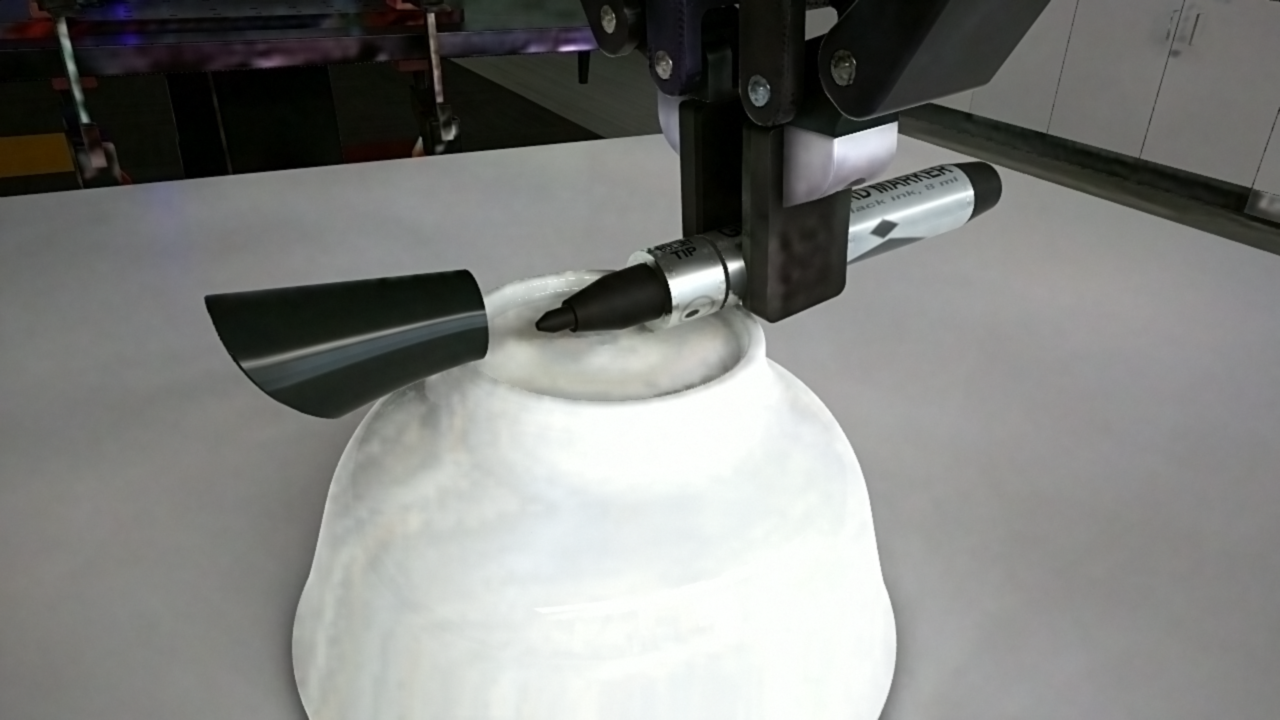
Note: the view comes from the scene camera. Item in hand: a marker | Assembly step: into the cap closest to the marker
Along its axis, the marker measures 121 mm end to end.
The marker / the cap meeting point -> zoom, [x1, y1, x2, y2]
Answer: [460, 190, 720, 450]
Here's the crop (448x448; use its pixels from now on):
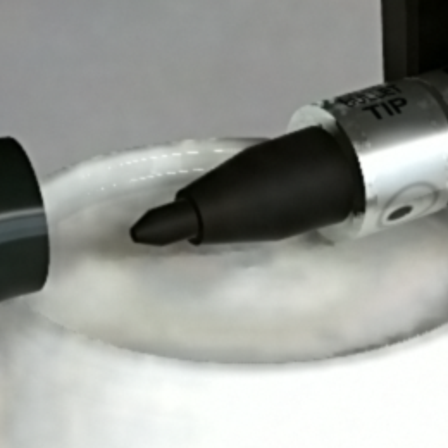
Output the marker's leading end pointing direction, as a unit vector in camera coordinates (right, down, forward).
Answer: [-0.83, 0.30, -0.48]
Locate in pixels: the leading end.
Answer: (130, 236)
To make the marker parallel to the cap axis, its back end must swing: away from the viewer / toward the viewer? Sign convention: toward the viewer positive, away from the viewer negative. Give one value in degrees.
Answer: 3
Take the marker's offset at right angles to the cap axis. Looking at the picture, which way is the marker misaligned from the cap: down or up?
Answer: Down
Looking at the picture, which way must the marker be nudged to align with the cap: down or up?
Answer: Up
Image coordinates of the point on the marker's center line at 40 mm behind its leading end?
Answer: (441, 137)
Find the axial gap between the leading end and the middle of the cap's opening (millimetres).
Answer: 10.6 mm
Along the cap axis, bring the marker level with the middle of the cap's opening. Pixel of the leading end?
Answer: (30, 255)
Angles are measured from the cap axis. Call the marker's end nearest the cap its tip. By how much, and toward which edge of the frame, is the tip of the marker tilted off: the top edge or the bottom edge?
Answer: 6° toward the bottom edge
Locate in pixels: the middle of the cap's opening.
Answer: (21, 214)
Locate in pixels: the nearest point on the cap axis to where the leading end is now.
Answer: (121, 197)
